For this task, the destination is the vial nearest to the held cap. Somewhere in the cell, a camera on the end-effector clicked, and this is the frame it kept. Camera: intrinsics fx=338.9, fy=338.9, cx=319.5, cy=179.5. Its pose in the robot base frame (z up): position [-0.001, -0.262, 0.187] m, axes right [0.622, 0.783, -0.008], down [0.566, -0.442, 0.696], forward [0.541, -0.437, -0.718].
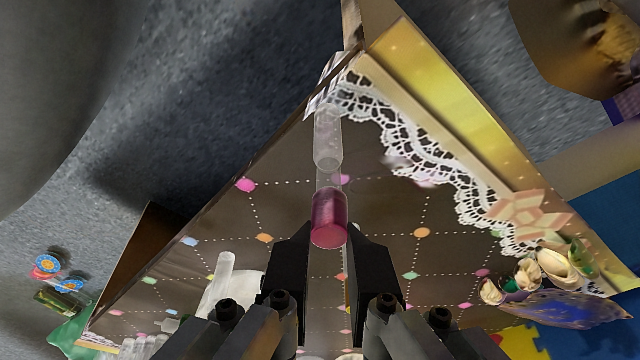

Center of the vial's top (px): (328, 194)
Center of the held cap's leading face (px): (329, 199)
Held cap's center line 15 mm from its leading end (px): (329, 223)
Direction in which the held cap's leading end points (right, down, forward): [0.04, -0.66, 0.75]
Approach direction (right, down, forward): [0.01, -0.70, 0.72]
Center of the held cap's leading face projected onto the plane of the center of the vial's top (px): (329, 195)
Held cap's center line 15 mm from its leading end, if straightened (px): (330, 224)

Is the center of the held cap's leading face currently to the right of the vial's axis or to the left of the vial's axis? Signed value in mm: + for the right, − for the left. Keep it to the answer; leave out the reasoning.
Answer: 0.3

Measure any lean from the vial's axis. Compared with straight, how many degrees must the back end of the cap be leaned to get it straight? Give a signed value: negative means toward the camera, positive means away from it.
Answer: +3.2°

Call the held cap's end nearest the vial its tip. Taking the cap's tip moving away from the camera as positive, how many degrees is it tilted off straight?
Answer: 3.2°

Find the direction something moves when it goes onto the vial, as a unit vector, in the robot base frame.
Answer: [0.00, 0.00, -1.00]

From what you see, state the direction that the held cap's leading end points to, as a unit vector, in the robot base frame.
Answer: [0.06, -0.01, -1.00]
